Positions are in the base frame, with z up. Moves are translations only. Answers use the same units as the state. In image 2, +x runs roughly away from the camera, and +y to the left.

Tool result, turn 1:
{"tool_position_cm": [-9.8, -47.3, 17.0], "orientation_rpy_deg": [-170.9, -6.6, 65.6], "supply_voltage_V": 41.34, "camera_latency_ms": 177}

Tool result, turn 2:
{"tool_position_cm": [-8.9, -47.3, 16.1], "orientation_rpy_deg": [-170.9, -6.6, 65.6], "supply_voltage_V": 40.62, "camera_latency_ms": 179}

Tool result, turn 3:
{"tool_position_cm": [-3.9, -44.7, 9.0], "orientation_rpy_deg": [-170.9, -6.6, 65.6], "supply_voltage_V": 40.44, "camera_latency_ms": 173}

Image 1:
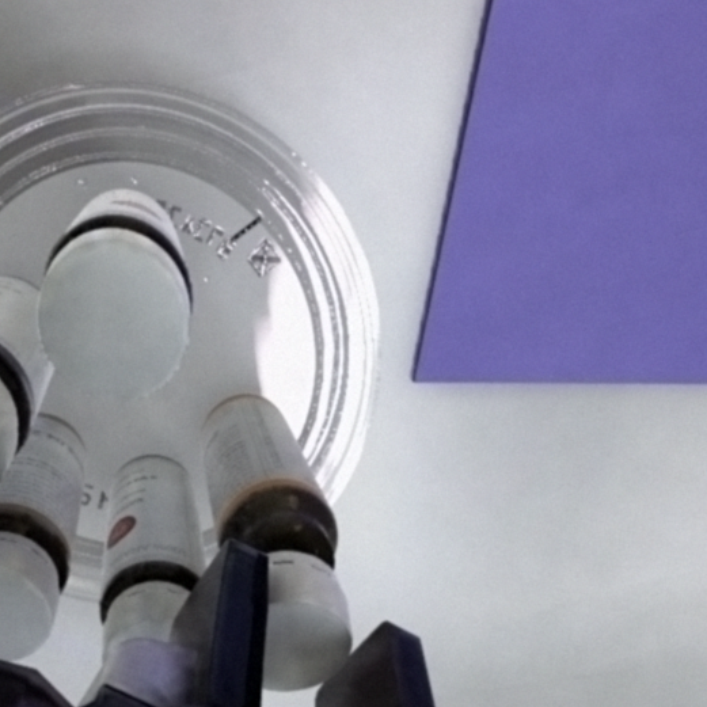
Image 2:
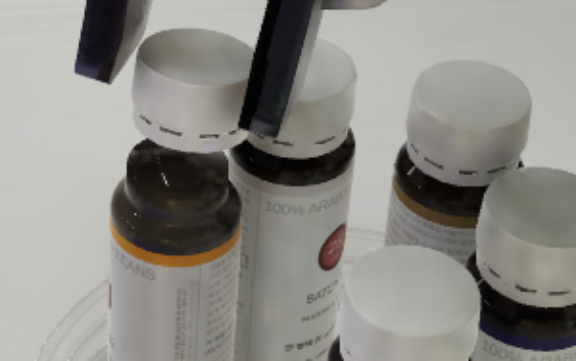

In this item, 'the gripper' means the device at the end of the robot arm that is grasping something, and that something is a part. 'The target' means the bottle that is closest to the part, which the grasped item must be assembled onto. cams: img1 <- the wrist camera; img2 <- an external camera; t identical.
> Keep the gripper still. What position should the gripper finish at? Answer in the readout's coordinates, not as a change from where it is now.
[-3.9, -44.7, 9.0]

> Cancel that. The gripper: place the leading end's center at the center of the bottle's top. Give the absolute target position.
[-4.0, -44.5, 8.1]

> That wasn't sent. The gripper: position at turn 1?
[-9.8, -47.3, 17.0]
